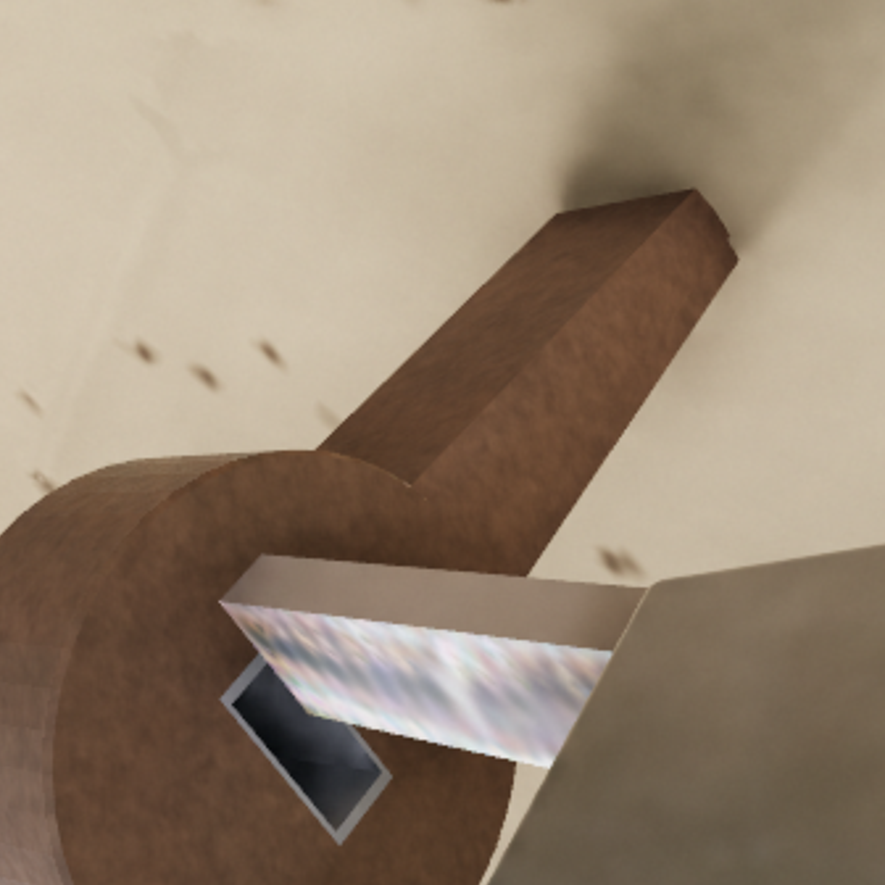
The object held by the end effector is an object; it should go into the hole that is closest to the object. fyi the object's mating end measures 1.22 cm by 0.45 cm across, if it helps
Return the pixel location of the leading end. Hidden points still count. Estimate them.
(279, 634)
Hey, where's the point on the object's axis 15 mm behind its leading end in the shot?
(401, 655)
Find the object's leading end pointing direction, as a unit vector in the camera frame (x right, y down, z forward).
[-0.63, 0.00, 0.78]
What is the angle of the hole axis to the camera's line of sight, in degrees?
36.7
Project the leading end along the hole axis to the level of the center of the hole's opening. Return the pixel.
(259, 633)
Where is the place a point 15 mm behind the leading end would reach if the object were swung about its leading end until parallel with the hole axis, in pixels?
(413, 642)
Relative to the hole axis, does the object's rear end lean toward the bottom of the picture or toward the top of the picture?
Down
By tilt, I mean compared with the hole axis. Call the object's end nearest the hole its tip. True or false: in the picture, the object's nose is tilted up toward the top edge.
True
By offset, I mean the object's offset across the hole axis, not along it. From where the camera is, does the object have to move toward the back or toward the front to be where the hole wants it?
back
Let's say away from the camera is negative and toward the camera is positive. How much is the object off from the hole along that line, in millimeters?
+5.5 mm
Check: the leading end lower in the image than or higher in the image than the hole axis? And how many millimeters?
7.3 mm higher
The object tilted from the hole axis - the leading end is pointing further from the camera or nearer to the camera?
Further
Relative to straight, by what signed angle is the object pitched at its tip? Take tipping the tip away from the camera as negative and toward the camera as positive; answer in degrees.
-3.3°
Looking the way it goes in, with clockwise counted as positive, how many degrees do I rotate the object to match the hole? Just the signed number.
+2.4
